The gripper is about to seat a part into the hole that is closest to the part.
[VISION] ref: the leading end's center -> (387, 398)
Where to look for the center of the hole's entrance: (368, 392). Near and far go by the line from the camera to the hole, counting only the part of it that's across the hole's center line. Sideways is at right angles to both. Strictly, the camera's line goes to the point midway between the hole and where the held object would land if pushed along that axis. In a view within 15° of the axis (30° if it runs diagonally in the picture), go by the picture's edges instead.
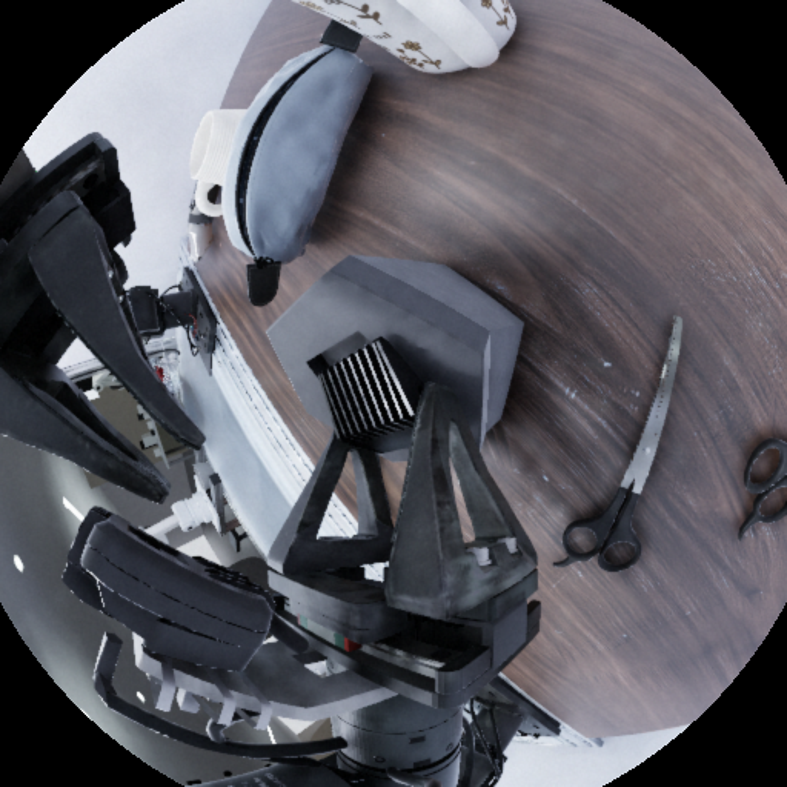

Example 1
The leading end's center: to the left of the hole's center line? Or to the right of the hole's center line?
Right

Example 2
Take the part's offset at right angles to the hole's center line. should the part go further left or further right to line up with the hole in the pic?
further left

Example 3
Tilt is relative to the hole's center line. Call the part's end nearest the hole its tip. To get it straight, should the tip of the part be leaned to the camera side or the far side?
Lean it 6° to the camera side.

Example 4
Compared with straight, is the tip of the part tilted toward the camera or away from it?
The tip is tilted 6° away from the camera.

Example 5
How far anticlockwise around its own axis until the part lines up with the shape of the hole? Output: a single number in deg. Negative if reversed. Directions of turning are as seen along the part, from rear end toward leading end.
-1

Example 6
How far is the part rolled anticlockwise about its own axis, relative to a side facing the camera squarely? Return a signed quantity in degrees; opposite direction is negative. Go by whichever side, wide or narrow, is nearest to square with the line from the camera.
-28

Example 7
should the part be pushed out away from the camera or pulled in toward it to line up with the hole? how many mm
pushed out away from the camera, 11 mm

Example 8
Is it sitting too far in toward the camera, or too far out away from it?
Too far in toward the camera
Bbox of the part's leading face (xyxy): [323, 334, 459, 443]
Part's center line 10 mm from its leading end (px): (378, 413)
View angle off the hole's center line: 55°
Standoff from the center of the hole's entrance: 5 mm
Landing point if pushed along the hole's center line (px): (391, 390)
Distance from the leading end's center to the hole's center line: 14 mm
